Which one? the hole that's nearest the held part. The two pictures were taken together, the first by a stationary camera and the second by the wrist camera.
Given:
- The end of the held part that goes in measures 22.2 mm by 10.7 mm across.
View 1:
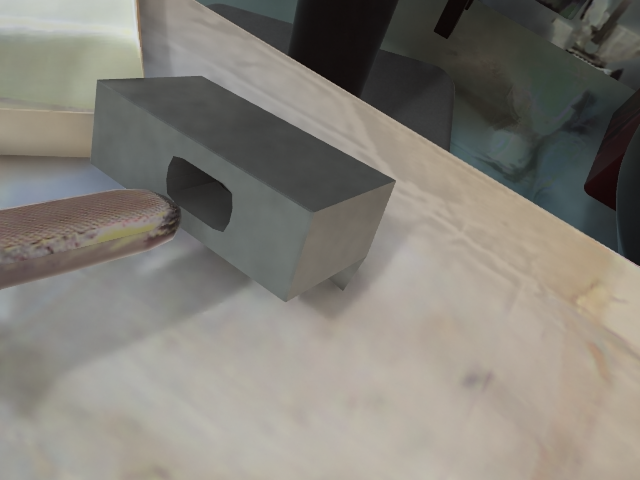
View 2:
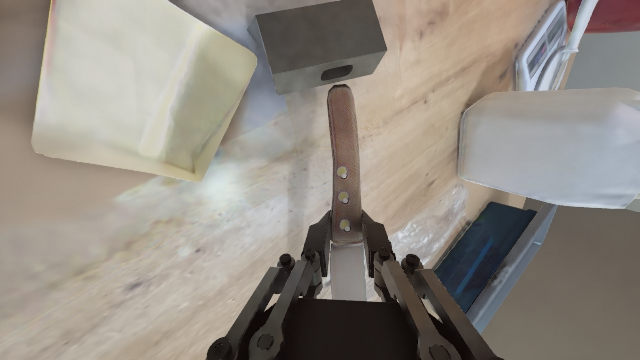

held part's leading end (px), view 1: [171, 211]
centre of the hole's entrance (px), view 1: [198, 193]
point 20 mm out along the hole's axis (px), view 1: [138, 209]
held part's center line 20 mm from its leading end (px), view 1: [97, 225]
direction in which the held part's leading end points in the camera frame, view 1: [0.73, -0.22, 0.64]
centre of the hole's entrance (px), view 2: [336, 73]
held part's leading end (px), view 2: [339, 86]
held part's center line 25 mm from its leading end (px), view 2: [341, 117]
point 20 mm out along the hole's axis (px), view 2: [343, 97]
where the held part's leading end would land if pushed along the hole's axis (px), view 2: [336, 75]
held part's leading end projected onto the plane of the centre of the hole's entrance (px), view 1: [196, 203]
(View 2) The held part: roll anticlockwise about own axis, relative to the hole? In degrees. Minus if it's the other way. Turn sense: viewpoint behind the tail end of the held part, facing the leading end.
9.1
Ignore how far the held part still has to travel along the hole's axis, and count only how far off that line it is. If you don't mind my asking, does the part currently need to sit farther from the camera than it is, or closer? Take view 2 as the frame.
closer
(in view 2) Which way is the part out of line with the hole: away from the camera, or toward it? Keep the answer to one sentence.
It is out of line away from the camera.
